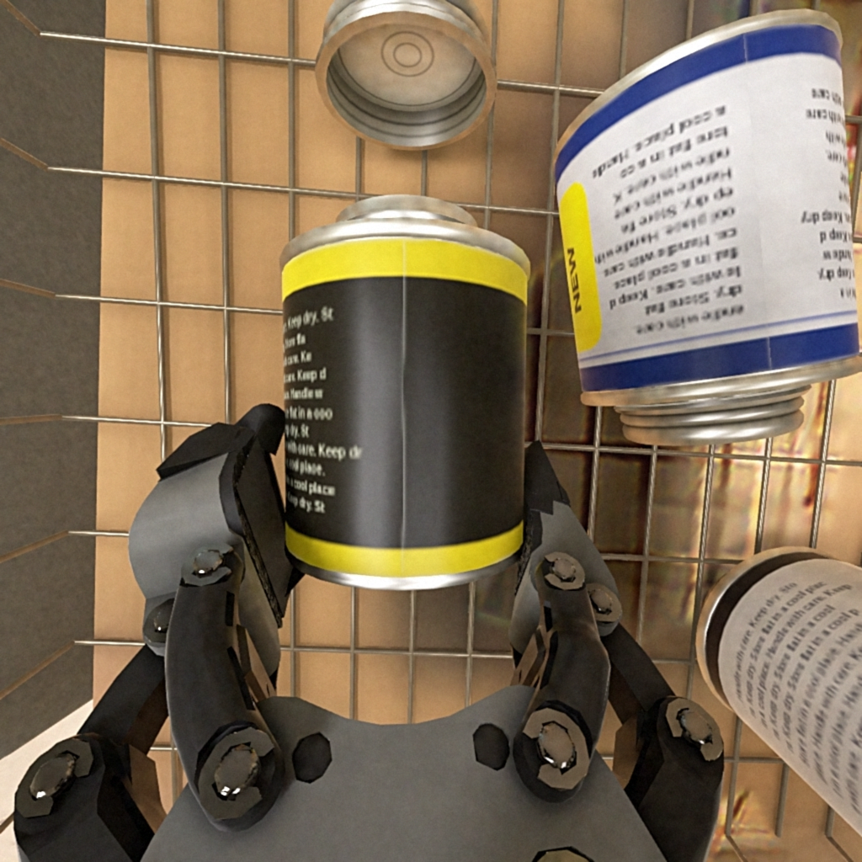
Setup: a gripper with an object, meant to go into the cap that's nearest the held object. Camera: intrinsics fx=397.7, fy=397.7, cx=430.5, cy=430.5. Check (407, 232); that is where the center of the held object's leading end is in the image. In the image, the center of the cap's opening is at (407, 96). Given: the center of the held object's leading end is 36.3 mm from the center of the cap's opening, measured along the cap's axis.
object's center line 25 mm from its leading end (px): (407, 321)
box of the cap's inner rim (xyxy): [325, 21, 486, 146]
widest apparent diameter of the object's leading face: 143 px
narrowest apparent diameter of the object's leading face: 64 px
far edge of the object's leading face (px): (406, 259)
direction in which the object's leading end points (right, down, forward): [0.00, -1.00, -0.05]
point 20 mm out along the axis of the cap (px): (406, 172)
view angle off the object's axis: 67°
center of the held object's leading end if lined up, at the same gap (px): (406, 232)
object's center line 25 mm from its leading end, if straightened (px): (406, 322)
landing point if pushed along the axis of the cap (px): (408, 96)
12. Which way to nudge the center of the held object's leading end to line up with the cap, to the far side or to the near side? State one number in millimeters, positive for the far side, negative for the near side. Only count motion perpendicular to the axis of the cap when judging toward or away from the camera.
0
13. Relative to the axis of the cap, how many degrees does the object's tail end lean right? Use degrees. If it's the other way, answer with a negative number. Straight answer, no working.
0
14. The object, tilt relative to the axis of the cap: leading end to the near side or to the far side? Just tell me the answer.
far side
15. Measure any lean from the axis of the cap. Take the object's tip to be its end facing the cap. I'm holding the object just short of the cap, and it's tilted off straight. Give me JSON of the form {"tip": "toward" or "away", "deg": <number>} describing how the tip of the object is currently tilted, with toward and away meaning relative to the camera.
{"tip": "away", "deg": 2}
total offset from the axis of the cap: 0 mm
